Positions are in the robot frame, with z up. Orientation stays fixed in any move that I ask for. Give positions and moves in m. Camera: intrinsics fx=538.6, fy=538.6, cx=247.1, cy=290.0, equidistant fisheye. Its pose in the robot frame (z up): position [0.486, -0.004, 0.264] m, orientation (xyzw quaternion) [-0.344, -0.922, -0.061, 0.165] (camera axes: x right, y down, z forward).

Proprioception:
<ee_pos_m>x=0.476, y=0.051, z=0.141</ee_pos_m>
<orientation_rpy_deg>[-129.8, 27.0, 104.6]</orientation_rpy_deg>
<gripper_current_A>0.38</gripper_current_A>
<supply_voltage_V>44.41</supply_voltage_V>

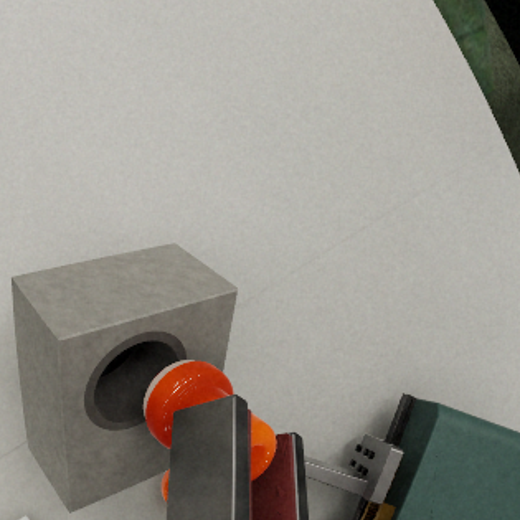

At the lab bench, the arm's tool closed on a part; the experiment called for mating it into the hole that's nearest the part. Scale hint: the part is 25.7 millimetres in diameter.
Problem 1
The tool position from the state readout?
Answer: x=0.476, y=0.051, z=0.141

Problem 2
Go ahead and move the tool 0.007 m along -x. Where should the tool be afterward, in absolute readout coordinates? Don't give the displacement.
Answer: x=0.469, y=0.051, z=0.141
